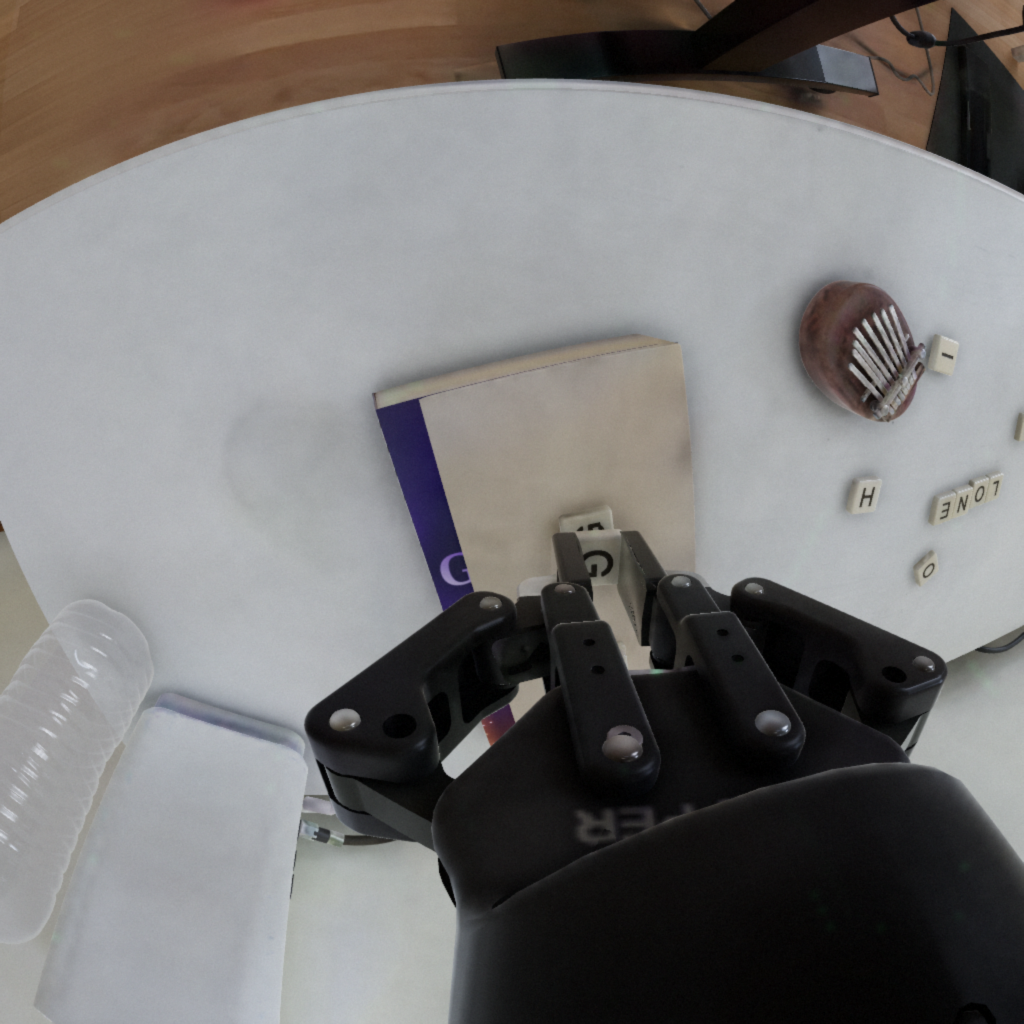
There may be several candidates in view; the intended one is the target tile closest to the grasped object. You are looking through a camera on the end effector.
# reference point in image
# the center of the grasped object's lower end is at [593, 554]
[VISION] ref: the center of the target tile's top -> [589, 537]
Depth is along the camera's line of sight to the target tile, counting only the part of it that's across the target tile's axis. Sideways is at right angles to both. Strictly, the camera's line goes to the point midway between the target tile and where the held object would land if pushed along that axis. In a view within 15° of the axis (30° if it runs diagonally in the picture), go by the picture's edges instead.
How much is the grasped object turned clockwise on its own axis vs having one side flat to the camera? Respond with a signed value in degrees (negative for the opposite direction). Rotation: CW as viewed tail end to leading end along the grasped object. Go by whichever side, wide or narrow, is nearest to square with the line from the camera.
16
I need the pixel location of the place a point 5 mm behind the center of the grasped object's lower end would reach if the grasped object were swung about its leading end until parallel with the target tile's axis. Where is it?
[596, 562]
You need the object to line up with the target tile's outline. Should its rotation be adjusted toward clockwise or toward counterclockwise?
It should be adjusted toward counterclockwise.
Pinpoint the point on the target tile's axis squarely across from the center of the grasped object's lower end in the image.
[599, 558]
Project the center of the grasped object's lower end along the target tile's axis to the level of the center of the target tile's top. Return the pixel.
[583, 534]
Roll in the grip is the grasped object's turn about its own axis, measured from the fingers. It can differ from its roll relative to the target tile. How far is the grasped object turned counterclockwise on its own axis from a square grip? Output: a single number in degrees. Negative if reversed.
1
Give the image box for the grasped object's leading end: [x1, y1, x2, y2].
[564, 528, 622, 580]
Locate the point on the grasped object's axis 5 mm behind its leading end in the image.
[595, 562]
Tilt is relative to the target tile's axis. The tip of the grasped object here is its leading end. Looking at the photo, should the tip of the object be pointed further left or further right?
It should be pointed further left.
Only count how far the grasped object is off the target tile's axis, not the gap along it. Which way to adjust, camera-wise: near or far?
Far.
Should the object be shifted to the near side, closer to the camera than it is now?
No
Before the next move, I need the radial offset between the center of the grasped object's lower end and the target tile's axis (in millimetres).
3.0 mm
